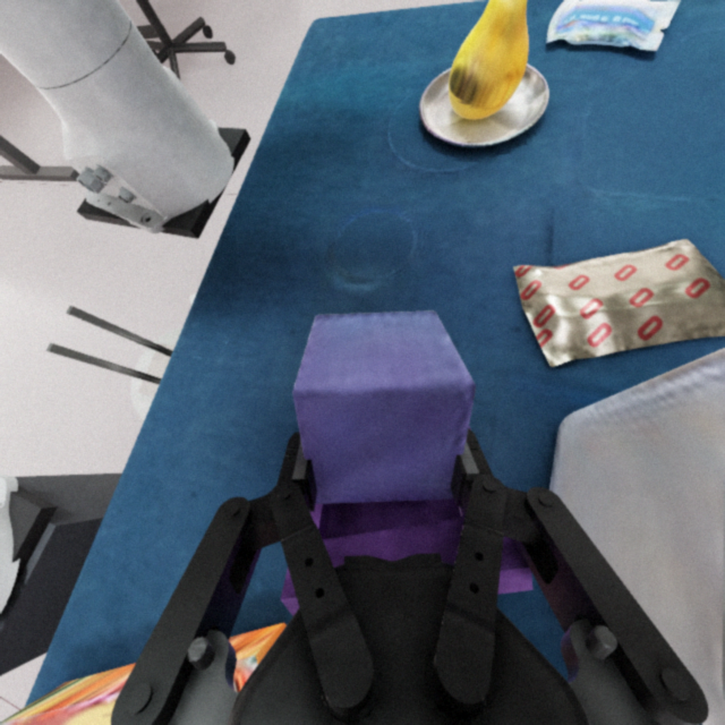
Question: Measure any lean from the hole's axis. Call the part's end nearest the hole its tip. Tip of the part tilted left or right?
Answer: Left
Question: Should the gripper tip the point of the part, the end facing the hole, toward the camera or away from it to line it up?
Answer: Toward the camera
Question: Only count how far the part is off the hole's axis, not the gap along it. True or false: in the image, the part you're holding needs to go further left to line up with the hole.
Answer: True
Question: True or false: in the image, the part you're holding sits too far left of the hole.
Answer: False
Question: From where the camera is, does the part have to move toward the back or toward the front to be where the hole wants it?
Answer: front
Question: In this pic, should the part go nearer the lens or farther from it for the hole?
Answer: Nearer
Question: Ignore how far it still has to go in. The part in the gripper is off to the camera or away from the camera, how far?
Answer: Away from the camera, 5.0 mm.
